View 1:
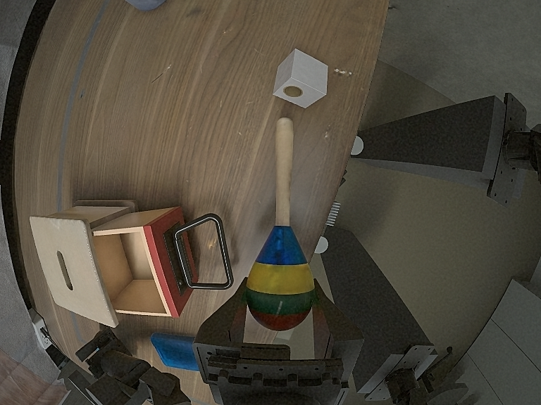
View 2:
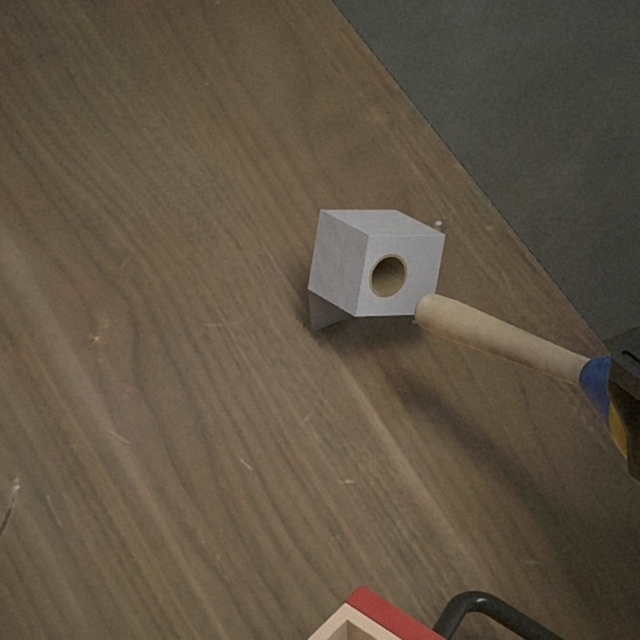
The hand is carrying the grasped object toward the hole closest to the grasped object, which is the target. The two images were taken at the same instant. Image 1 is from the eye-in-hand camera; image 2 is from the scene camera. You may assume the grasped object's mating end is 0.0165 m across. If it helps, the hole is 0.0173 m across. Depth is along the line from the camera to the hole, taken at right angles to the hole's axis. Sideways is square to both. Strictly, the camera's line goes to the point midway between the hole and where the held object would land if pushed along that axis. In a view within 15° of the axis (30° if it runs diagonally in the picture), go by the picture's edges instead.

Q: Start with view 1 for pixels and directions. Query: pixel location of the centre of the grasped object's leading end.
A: (284, 119)

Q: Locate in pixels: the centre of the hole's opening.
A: (292, 91)

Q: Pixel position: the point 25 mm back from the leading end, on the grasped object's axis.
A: (284, 143)

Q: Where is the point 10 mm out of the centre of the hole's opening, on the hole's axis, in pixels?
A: (291, 99)

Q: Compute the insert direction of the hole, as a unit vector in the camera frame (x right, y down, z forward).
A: [0.15, -0.98, 0.13]

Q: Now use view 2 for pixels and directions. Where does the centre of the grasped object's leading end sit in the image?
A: (424, 308)

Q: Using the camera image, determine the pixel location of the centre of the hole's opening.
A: (388, 275)

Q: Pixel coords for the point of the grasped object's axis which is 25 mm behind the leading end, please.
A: (463, 324)

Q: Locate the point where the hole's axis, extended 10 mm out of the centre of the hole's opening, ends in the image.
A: (400, 282)

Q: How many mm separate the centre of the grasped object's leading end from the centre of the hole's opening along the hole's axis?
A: 32.4 mm

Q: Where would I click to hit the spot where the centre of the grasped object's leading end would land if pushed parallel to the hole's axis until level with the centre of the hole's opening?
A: (382, 285)

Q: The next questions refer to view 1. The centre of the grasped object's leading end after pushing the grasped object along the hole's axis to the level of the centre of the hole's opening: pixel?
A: (288, 92)

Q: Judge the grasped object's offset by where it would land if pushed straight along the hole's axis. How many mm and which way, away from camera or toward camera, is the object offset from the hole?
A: 3.1 mm away from the camera.

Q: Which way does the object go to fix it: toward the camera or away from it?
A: Toward the camera, 3.1 mm.

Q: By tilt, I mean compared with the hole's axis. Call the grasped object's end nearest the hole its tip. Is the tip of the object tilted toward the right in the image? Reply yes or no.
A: no

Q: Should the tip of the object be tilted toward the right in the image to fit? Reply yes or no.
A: yes
